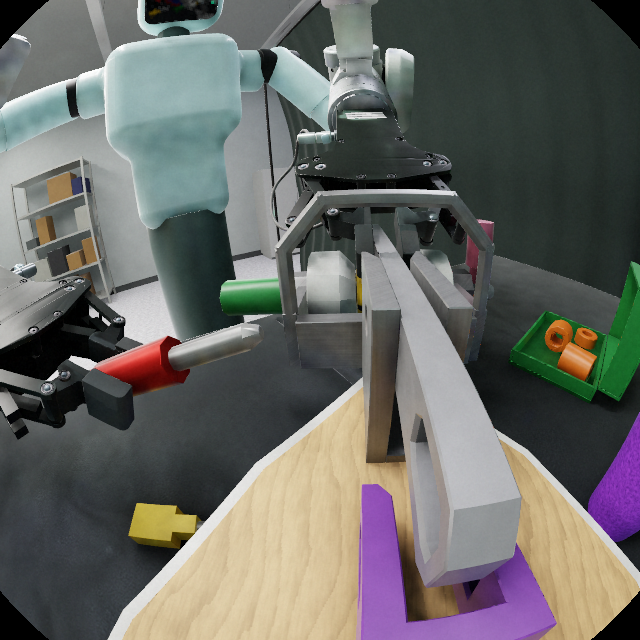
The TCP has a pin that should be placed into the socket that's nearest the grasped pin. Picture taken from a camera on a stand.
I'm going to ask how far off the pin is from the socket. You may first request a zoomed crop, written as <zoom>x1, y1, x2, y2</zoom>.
<zoom>110, 180, 380, 450</zoom>
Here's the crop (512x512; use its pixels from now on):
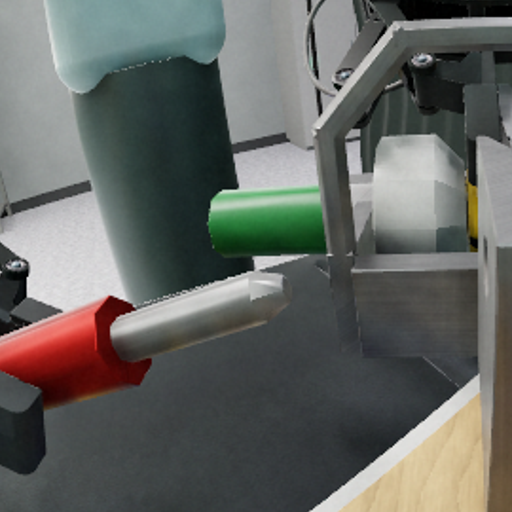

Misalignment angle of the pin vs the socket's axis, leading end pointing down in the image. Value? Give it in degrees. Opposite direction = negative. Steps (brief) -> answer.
Leading end at [288, 287]
50 mm back along its center line: [63, 359]
If it were straight, that would be at [51, 290]
The difference has a component of 69.7 px down in the image
At about 5.16 px/mm, that's 69.7 / 5.16 = 13.5 mm
Its tail end leans asin(13.5 / 50) = 16° that way, so its leading end points up in the image
=> -16
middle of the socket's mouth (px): [486, 271]
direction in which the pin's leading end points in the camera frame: [0.95, -0.29, -0.12]
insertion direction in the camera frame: [0.99, -0.03, -0.12]
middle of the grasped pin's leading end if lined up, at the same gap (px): [285, 276]
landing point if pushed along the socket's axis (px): [486, 283]
